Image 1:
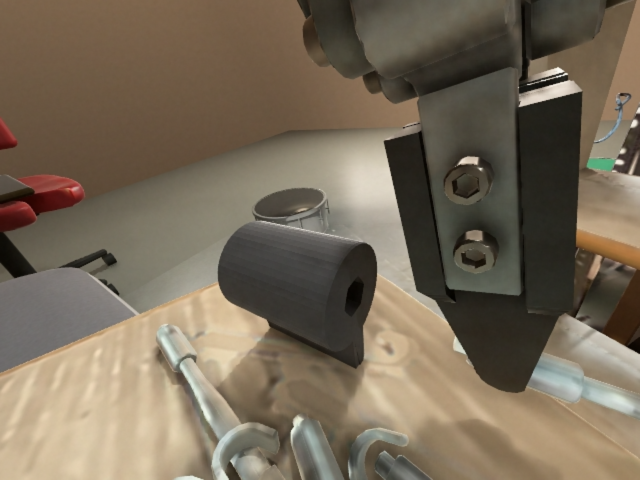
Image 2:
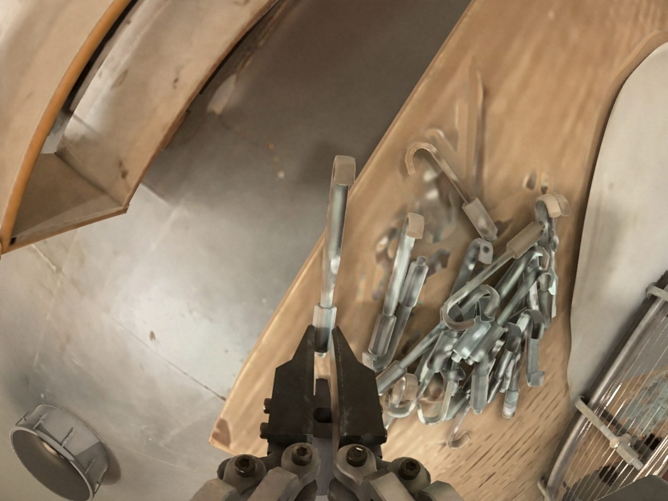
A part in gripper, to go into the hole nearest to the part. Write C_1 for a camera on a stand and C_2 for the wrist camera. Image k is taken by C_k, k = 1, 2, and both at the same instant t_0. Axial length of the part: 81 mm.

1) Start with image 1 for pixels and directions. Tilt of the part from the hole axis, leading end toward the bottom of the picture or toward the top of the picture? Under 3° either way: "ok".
ok
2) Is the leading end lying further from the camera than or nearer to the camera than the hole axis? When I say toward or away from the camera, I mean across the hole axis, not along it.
further
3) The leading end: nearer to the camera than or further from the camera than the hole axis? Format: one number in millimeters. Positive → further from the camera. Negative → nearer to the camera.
8.9
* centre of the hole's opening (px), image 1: (354, 296)
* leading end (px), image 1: (454, 341)
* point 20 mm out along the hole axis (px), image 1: (429, 321)
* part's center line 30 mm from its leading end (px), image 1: (623, 400)
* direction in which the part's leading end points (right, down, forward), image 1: [-0.81, -0.17, 0.56]
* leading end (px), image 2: (319, 356)
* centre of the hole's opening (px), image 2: (324, 415)
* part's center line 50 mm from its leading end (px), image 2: (333, 239)
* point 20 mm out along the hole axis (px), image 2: (328, 378)
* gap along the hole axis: 25.4 mm
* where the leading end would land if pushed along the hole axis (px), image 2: (315, 403)
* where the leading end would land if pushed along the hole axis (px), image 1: (362, 309)
